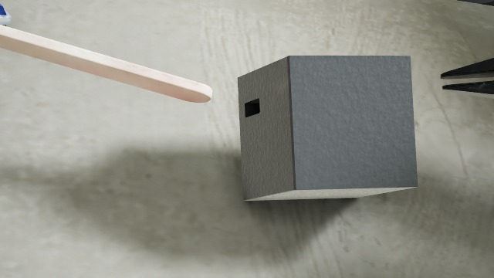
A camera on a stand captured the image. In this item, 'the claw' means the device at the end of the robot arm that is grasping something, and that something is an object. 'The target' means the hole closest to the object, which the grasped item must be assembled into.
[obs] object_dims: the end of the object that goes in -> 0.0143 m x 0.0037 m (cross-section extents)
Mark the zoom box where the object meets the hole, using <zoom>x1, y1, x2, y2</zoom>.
<zoom>60, 0, 290, 230</zoom>
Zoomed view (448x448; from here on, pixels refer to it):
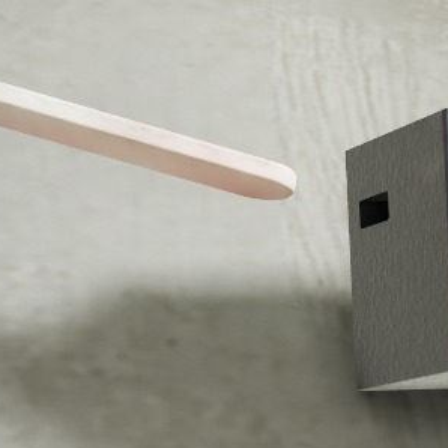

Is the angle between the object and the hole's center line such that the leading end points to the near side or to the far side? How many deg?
far side, 3°

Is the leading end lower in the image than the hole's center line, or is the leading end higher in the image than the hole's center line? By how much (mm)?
higher, 4 mm

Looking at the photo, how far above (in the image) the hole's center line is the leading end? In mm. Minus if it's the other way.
4

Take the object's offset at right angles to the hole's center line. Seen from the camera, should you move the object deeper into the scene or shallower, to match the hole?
Deeper

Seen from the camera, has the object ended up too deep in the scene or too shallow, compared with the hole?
Too shallow

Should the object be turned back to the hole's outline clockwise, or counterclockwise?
clockwise
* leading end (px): x=291, y=188
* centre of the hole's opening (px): x=373, y=210
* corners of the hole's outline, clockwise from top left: x=359, y=201, x=387, y=190, x=389, y=219, x=360, y=229
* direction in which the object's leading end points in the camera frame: [0.89, 0.25, 0.38]
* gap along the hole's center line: 17 mm
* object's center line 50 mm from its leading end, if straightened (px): x=22, y=190
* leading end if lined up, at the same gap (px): x=286, y=211
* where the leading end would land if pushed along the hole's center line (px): x=379, y=188
